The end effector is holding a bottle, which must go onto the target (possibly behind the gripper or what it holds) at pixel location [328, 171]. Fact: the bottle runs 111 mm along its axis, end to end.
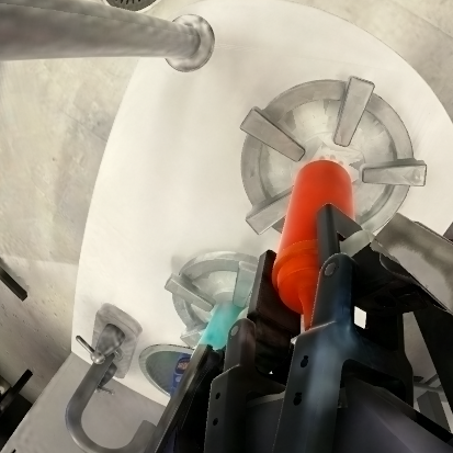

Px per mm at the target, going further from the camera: 1.3
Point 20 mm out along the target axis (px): (329, 180)
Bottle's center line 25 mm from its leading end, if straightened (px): (324, 201)
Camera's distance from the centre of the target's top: 23.4 cm
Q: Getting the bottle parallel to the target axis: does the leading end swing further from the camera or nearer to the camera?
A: Further
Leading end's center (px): (323, 185)
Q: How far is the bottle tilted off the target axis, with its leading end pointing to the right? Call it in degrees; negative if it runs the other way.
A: +3
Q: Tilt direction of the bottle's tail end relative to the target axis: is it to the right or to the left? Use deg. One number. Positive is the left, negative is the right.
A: +3
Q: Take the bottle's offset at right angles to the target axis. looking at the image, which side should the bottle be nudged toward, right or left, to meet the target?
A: right
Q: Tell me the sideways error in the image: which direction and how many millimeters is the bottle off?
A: Left, 4.5 mm
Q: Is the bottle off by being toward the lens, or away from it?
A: Toward the lens, 3.0 mm.
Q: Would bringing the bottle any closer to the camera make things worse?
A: Yes
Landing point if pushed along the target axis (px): (321, 167)
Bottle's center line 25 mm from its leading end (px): (322, 205)
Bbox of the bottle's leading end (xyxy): [294, 159, 351, 209]
